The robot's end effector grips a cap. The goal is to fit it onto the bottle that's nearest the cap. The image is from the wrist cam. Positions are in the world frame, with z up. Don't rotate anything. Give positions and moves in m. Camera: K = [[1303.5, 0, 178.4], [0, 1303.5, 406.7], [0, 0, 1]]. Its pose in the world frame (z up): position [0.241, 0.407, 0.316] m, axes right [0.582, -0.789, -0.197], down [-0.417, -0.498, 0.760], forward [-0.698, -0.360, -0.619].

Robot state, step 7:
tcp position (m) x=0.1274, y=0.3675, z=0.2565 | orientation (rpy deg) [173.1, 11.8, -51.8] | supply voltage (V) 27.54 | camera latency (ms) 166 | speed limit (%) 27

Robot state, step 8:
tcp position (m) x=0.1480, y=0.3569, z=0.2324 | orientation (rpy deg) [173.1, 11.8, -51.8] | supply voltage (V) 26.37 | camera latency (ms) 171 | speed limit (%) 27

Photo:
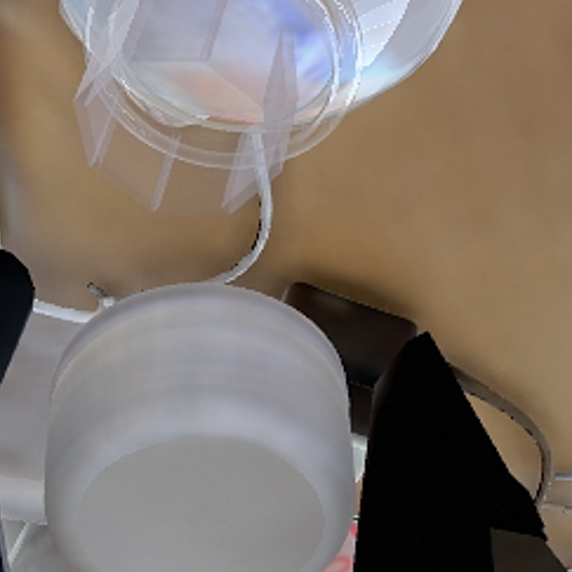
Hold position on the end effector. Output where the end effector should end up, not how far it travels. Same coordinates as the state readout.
x=0.1480, y=0.3569, z=0.2324

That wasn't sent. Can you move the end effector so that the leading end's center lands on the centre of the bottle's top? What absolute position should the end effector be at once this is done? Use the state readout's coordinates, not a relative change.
x=0.1492, y=0.3681, z=0.2018
